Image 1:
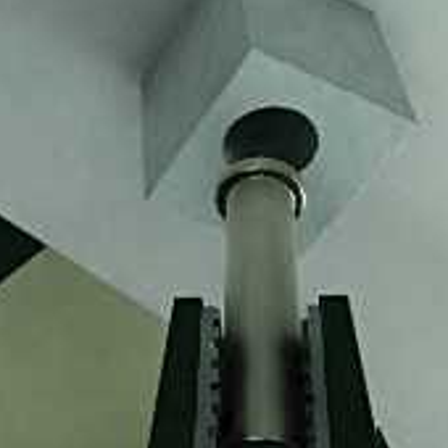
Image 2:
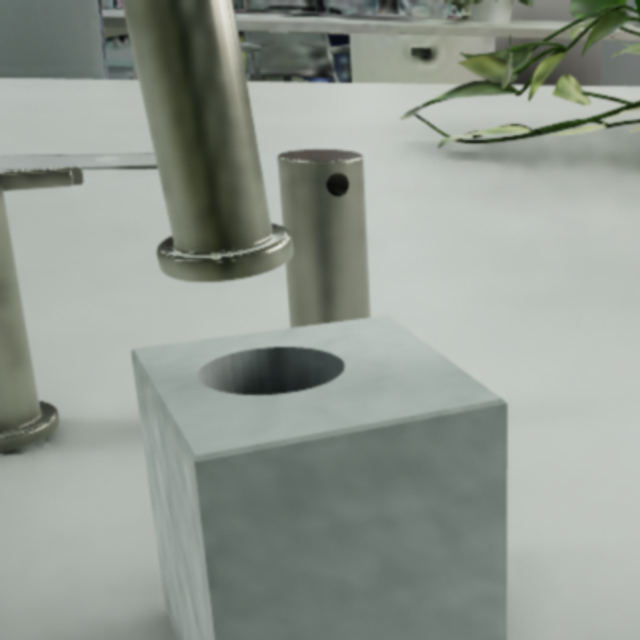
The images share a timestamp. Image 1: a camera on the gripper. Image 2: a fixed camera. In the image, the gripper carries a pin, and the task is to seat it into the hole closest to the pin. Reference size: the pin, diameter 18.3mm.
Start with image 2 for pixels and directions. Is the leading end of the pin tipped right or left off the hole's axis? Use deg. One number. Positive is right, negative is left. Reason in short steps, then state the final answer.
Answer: Leading end at (228, 261)
30 mm back along its center line: (186, 45)
If it were straight, that would be at (207, 43)
The difference has a component of 21.0 px left
At about 8.06 px/mm, that's 21.0 / 8.06 = 2.6 mm
Its rear end leans asin(2.6 / 30) = 5° that way, so its leading end points right
Final answer: 5
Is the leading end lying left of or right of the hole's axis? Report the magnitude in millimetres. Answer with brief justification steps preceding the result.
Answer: Leading end at (228, 261), hole at (272, 369)
Gap along the axis ≈ 17.4 mm
Pushed straight in, it lands at (239, 375)
Its miss has a component of 33.3 px left
Scale that way ≈ 6.97 px/mm
Offset = 33.3 / 6.97 = 4.8 mm
Final answer: 4.8 mm left
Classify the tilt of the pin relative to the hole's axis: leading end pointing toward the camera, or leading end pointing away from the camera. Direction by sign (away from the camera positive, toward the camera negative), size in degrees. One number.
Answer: 4
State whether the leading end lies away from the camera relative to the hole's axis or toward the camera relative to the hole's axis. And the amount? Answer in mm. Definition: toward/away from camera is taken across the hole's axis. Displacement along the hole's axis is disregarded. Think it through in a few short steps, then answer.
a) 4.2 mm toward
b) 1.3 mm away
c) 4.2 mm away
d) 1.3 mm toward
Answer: Image 2: leading end at (228, 261), hole at (272, 369)
Image 1: leading end at (259, 191), hole at (270, 145)
Let g be the gap along the axis, d the offset away from image 2's camera, and s the offset to the right in image 2
s ≈ -4.8 mm
In image 2 it looks 15.9 mm out along the axis: 0.94 g + 0.33 d + 0.01 s = 15.9
In image 1 it looks -3.9 mm across the axis (right is positive): 0.81 d + 0.59 s = -3.9
Solving: g = 17.4 mm, d = -1.3 mm
Final answer: d
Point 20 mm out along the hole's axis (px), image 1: (282, 206)
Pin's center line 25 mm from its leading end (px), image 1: (261, 279)
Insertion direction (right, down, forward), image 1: [-0.03, -0.63, 0.77]
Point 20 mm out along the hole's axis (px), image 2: (261, 240)
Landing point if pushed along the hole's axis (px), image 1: (250, 138)
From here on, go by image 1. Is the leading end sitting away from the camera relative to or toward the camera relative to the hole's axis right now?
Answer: Toward
